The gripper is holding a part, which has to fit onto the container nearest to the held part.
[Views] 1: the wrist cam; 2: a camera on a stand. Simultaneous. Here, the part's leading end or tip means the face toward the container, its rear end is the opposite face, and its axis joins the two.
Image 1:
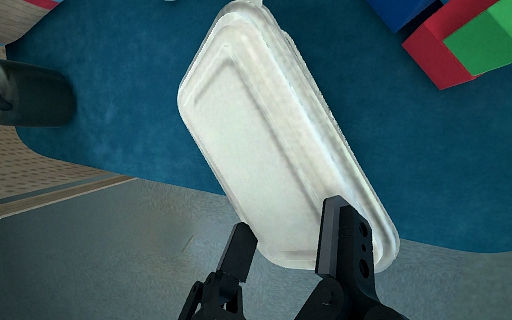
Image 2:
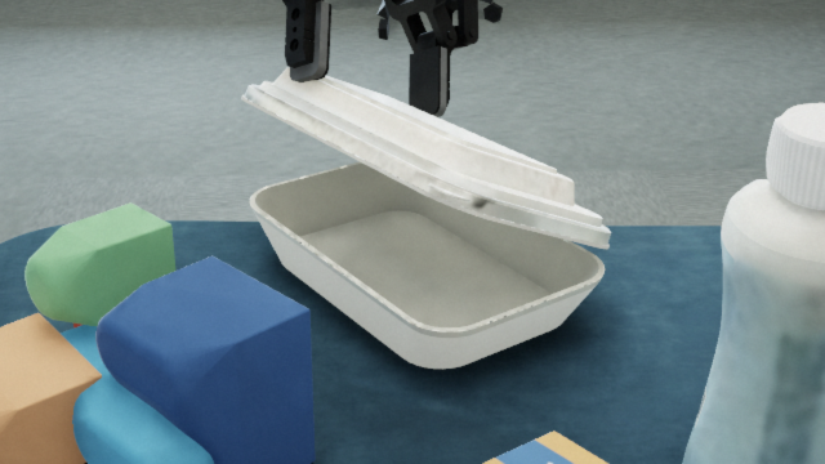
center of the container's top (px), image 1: (273, 144)
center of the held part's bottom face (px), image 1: (265, 159)
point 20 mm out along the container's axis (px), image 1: (268, 146)
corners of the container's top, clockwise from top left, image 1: (182, 90), (280, 15), (383, 210), (267, 251)
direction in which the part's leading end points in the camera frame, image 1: [0.62, -0.36, 0.70]
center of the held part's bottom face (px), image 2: (417, 170)
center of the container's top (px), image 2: (418, 230)
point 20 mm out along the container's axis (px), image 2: (418, 194)
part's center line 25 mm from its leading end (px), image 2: (434, 123)
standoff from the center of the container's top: 29 mm
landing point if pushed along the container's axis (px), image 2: (416, 221)
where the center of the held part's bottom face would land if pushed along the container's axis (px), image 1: (272, 154)
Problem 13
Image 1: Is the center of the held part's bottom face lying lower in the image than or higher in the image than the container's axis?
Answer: lower
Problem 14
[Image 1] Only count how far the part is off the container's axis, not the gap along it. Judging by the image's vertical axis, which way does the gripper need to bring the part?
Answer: Up
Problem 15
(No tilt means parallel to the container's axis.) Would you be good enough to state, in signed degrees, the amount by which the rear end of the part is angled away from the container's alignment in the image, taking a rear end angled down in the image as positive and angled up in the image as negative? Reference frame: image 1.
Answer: +14.3°
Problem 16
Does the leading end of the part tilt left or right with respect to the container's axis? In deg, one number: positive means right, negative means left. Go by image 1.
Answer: 22.1
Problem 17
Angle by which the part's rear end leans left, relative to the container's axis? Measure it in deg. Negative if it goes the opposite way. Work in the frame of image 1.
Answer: 22.1
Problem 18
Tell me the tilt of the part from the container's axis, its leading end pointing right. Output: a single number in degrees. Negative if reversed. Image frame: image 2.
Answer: -20.1
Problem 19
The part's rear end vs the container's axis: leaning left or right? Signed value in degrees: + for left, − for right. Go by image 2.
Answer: -20.1
